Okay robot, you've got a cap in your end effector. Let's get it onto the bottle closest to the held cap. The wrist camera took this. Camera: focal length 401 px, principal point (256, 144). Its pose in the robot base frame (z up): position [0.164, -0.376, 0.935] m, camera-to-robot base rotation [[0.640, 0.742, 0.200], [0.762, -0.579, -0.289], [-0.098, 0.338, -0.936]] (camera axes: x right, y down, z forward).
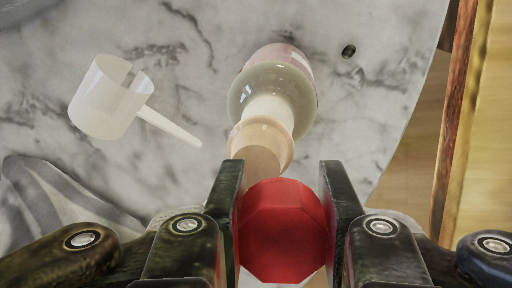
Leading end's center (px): (280, 214)
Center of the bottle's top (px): (255, 168)
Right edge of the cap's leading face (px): (322, 220)
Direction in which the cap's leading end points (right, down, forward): [0.04, -0.38, 0.92]
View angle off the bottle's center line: 24 degrees

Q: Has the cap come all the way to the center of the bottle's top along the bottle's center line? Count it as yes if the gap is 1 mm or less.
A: No
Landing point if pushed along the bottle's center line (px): (283, 174)
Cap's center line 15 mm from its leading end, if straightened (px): (277, 245)

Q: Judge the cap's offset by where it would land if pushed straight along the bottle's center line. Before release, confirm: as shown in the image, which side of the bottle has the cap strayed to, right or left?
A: Right

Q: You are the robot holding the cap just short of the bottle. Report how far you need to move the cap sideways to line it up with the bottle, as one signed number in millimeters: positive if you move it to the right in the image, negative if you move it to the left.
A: -10.0 mm

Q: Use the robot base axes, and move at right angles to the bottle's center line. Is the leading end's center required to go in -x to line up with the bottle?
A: Yes

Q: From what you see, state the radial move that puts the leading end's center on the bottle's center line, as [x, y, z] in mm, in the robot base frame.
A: [-7.7, -6.4, 0.0]

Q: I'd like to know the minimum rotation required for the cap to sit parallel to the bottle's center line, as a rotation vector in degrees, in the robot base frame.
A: [1, -4, 0]

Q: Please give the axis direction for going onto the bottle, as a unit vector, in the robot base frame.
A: [0.00, 0.00, -1.00]
